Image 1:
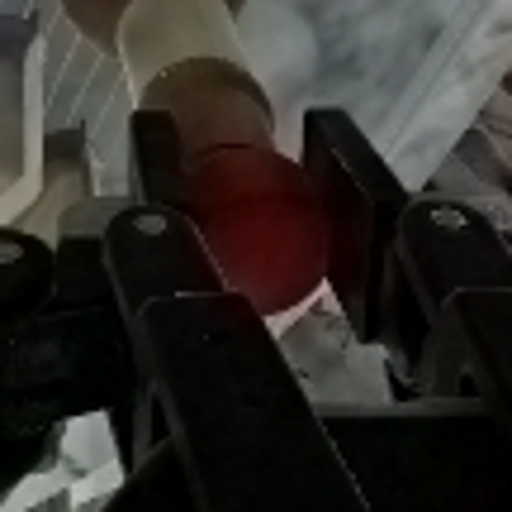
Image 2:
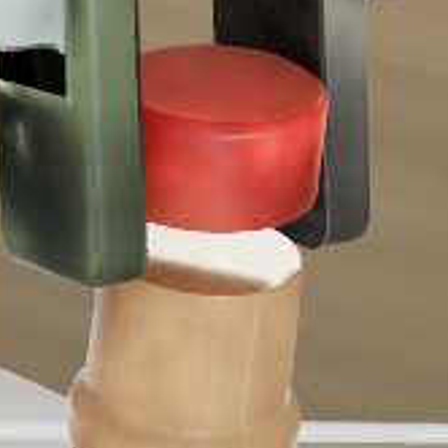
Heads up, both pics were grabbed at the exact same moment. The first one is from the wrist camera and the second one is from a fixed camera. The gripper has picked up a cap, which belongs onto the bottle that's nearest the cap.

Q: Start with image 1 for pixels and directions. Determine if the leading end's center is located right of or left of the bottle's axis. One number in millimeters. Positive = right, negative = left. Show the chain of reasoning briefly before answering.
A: Leading end at (241, 209), bottle at (224, 196)
Gap along the axis ≈ 6.4 mm
Pushed straight on, it lands at (234, 184)
Its miss has a component of 12.4 px right
Scale that way ≈ 5.83 px/mm
Offset = 12.4 / 5.83 = 2.1 mm
So: +2.1

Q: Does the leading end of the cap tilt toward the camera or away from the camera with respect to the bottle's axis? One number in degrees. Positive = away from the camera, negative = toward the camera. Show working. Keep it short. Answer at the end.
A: Leading end at (241, 209)
10 mm back along its center line: (252, 251)
If it were straight, that would be at (254, 252)
The difference has a component of 1.8 px toward the camera
At about 4.75 px/mm, that's 1.8 / 4.75 = 0.4 mm
Its tail end leans asin(0.4 / 10) = 2° that way, so its leading end points away from the camera
So: +2

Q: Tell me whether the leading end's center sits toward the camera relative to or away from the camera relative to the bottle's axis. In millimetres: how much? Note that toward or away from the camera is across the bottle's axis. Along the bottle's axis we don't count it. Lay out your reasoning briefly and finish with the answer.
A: Image 1: leading end at (241, 209), bottle at (224, 196)
Image 2: leading end at (207, 186), bottle at (202, 250)
Let g be the gap along the axis, d the offset away from image 1's camera, and s the offset to the right in image 1
s ≈ 2.1 mm
In image 1 it looks 2.8 mm out along the axis: 0.66 g + 0.75 d - 0.01 s = 2.8
In image 2 it looks 7.1 mm out along the axis: 0.91 g - 0.26 d + 0.32 s = 7.1
Solving: g = 6.5 mm, d = -2.0 mm
So: toward, 2.0 mm
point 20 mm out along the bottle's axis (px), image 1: (248, 281)
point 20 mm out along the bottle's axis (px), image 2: (220, 83)
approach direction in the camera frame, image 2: [-0.09, 0.92, 0.39]
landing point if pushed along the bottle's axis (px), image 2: (201, 239)
